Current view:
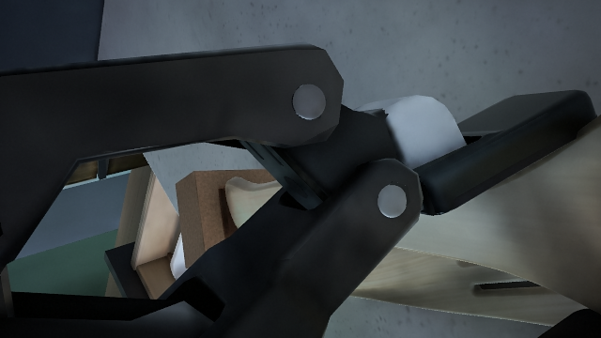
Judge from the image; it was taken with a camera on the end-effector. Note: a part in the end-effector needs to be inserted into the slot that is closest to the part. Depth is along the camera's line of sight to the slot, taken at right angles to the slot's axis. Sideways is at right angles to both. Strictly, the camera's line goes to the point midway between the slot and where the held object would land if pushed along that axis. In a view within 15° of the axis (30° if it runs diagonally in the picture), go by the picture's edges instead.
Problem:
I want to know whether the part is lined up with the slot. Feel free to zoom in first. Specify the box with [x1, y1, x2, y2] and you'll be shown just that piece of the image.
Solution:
[180, 130, 310, 260]
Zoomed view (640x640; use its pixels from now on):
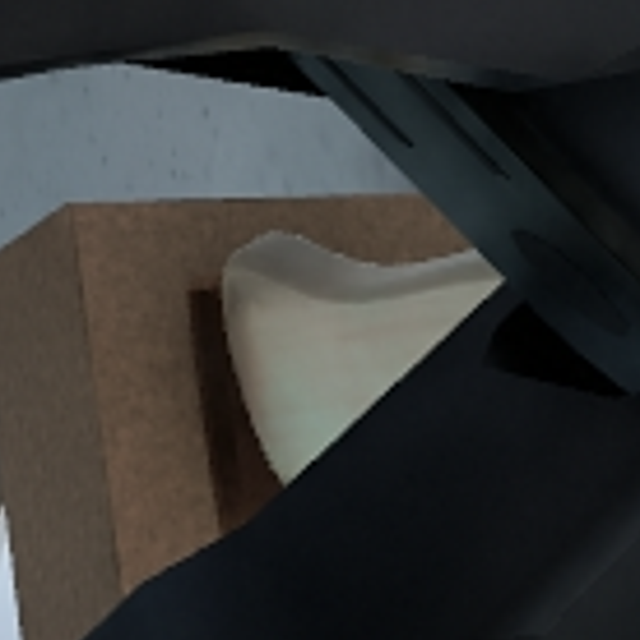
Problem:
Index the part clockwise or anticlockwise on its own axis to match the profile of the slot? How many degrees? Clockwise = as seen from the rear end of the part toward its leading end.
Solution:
15° clockwise
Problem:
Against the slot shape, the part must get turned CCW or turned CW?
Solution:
CW
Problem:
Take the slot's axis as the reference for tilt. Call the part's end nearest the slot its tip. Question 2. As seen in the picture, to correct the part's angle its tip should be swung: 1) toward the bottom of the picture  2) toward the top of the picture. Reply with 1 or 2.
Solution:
1
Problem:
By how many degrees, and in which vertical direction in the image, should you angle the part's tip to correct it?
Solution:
10° down
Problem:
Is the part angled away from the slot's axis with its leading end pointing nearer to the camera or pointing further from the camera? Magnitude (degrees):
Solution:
12° further
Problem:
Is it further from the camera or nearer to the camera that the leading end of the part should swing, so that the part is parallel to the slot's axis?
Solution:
nearer
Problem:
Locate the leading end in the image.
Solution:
(259, 370)
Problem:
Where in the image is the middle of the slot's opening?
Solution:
(237, 410)
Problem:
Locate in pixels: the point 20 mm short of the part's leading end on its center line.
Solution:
(324, 376)
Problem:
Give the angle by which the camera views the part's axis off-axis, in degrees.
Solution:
19
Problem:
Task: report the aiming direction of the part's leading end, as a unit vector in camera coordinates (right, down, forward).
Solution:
[-0.42, 0.02, 0.91]
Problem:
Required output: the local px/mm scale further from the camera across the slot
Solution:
8.4
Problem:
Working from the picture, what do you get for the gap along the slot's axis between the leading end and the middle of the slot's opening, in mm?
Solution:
6
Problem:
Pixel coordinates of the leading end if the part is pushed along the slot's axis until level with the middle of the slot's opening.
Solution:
(233, 383)
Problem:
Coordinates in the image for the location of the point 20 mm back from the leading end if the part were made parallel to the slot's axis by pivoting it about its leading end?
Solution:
(345, 327)
